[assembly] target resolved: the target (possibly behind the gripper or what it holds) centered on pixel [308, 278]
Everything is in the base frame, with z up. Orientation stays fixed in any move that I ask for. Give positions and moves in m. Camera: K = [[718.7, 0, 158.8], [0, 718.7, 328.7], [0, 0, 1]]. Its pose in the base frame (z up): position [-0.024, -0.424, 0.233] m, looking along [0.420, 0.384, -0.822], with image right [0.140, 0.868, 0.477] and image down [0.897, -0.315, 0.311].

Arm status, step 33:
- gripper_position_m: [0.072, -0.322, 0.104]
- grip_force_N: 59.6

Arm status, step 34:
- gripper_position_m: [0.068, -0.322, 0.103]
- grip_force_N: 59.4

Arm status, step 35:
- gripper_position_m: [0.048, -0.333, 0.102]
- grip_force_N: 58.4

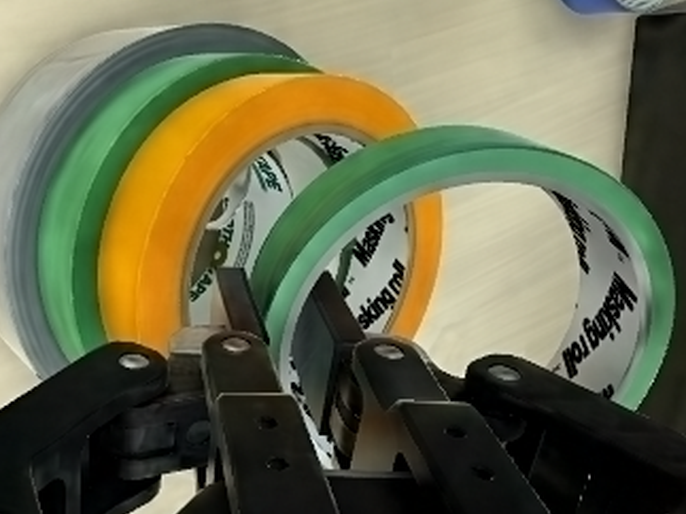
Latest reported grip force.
58.4 N

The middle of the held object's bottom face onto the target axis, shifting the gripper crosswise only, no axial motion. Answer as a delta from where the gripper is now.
[-0.005, -0.014, 0.000]

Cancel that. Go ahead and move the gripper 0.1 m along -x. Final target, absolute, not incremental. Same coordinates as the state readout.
[-0.052, -0.333, 0.102]
